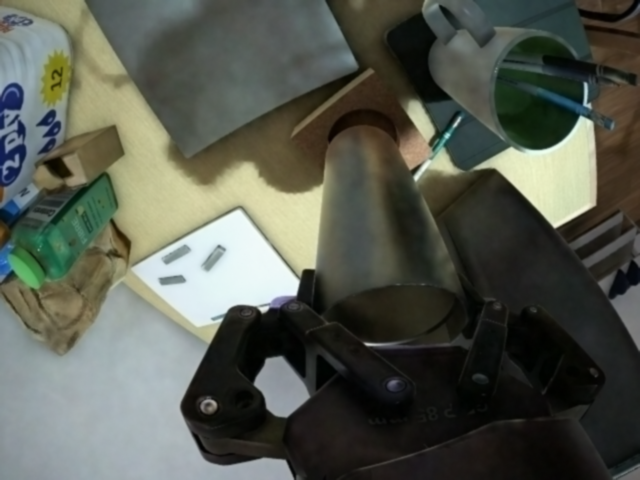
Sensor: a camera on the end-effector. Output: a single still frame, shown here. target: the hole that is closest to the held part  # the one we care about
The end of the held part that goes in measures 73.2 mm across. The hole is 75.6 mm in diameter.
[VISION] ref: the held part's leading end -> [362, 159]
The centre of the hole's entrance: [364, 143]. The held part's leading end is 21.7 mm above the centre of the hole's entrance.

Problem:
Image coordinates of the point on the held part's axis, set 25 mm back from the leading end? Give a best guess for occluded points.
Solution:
[364, 170]
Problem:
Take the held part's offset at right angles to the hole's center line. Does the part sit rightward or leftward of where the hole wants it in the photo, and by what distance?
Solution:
Leftward, 5.1 mm
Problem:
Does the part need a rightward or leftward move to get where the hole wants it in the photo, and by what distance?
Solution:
Rightward, 5.1 mm
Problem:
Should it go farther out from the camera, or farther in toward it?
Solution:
Farther in toward the camera, 7.4 mm.
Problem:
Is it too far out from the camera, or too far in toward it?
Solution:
Too far out from the camera, 7.4 mm.
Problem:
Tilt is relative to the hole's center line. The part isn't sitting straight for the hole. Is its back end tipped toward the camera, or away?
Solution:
Away
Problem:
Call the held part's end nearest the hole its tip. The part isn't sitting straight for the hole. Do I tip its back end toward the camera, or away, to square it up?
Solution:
Toward
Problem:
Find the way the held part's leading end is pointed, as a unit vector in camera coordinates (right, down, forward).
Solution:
[0.04, -0.66, 0.75]
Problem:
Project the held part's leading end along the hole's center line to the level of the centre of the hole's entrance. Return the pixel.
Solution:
[360, 150]
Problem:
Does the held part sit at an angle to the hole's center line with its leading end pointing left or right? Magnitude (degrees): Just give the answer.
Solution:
0.2° left
